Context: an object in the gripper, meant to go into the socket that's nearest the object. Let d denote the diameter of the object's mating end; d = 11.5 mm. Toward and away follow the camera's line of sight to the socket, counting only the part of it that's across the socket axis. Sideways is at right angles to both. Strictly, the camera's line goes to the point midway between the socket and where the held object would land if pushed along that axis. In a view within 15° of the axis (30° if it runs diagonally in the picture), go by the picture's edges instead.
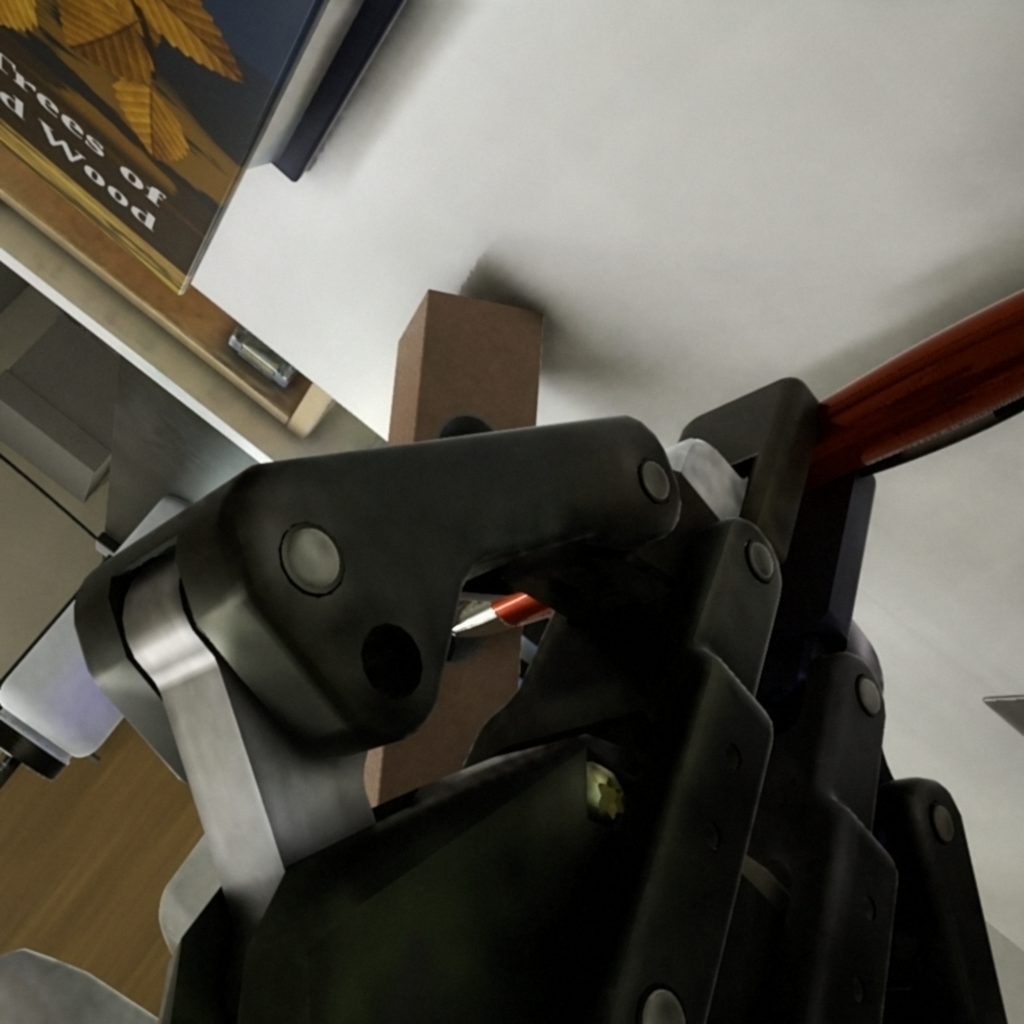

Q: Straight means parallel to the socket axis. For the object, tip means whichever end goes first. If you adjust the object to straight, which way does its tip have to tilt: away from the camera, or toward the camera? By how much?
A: Away from the camera, 30 degrees
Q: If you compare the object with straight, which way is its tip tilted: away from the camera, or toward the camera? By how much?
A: Toward the camera, 30 degrees
